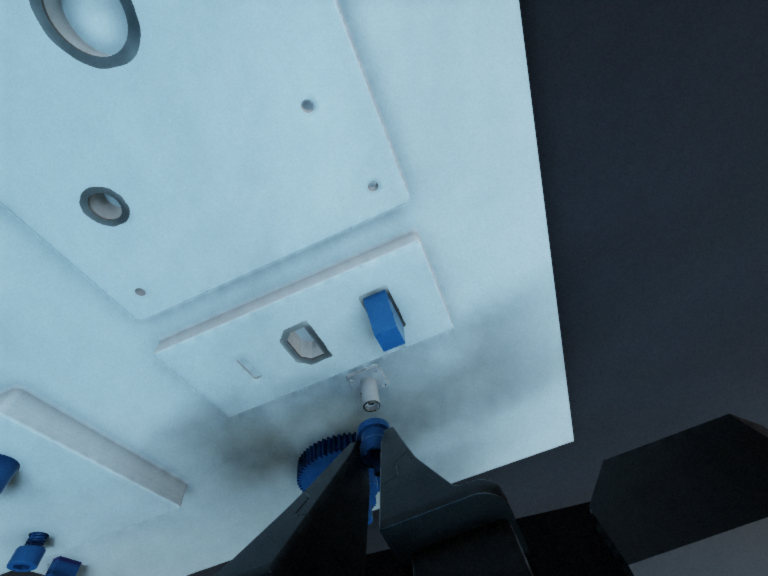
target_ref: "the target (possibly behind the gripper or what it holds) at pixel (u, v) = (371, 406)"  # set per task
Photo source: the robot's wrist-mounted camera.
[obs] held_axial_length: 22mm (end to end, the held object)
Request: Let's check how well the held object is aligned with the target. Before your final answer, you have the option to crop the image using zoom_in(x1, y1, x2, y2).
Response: zoom_in(290, 370, 430, 510)
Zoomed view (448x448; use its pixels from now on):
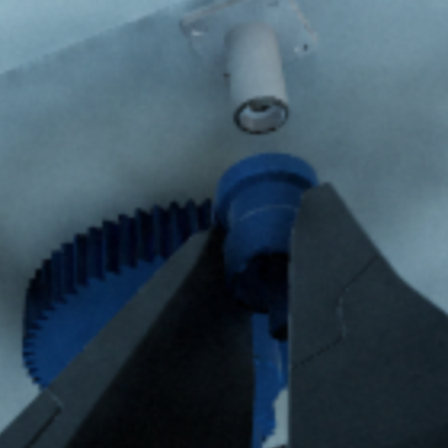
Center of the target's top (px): (261, 117)
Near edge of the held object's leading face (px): (262, 150)
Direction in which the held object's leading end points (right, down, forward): [-0.12, -0.46, 0.88]
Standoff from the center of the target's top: 12 mm
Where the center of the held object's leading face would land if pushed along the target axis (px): (257, 116)
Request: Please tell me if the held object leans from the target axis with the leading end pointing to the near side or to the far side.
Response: Far side
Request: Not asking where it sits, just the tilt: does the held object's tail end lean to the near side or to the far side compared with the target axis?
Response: Near side
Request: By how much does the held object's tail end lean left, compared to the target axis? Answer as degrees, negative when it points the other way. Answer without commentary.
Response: 1
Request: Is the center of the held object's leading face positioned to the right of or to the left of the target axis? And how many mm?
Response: 1 mm left
